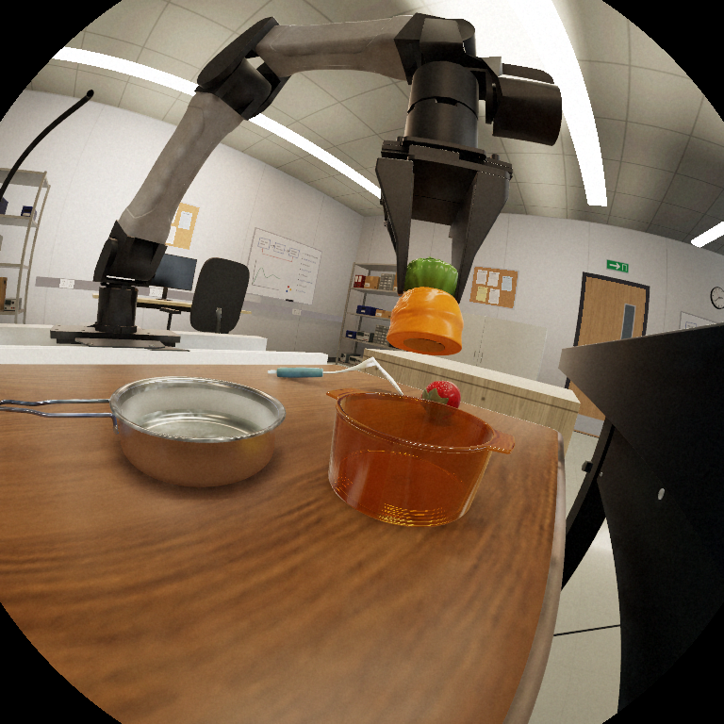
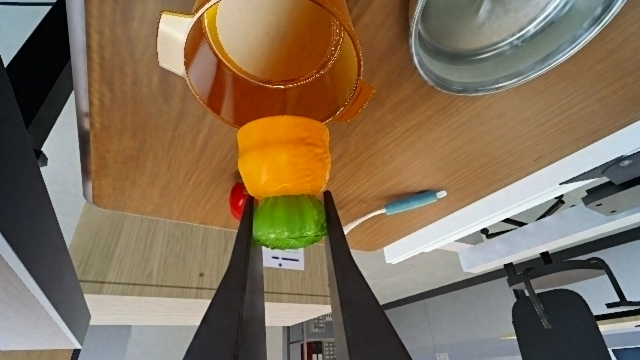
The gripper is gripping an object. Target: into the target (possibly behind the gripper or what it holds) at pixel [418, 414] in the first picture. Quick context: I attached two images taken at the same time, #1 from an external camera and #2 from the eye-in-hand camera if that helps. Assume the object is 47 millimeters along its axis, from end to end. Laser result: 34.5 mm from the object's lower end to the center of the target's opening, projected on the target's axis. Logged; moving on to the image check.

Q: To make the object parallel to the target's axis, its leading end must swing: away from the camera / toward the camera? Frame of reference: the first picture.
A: away

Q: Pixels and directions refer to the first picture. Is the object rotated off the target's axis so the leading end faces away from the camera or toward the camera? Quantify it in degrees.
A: toward, 18 degrees

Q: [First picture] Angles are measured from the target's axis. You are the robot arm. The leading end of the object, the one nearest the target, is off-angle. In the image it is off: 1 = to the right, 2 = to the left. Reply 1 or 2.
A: 1

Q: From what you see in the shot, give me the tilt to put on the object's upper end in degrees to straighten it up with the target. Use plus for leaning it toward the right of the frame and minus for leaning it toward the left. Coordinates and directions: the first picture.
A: 3°
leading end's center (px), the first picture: [423, 346]
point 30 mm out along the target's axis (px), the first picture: [430, 356]
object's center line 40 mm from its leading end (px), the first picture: [432, 275]
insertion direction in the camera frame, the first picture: [-0.18, 0.98, 0.13]
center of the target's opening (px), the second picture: [274, 79]
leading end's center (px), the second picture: [284, 134]
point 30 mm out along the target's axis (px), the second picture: [273, 126]
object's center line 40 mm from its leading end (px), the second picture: [288, 231]
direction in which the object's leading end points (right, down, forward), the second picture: [-0.07, -0.97, 0.25]
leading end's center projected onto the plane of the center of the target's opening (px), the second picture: [283, 79]
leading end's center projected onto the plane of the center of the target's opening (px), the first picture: [409, 412]
